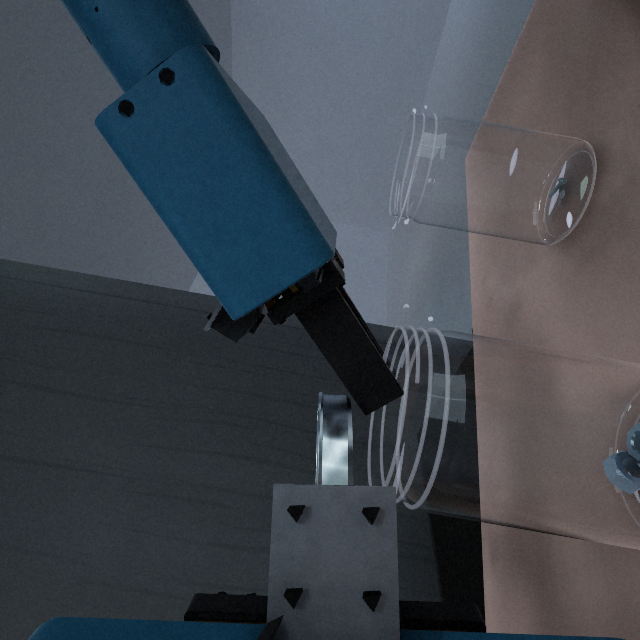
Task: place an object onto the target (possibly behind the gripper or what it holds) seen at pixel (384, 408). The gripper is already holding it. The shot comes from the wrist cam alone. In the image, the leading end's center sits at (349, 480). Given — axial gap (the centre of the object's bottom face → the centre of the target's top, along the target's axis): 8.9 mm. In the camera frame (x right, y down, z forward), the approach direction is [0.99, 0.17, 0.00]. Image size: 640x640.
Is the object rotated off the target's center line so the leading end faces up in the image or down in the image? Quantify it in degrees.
8° up
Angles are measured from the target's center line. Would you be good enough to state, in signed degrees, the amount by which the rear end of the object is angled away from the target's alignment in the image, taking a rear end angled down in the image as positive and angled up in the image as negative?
+8°
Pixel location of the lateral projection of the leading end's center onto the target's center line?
(365, 405)
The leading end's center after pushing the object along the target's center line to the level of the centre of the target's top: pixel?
(367, 483)
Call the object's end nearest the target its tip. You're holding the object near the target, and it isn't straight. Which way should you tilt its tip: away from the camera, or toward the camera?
away
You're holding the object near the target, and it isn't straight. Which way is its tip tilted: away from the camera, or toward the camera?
toward
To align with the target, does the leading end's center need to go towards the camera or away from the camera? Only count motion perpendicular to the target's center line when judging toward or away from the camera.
towards
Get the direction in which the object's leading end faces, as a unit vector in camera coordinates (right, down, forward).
[1.00, 0.01, -0.03]
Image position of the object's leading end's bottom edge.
(348, 572)
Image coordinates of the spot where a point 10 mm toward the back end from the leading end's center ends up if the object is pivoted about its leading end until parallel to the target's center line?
(329, 476)
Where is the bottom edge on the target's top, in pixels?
(372, 498)
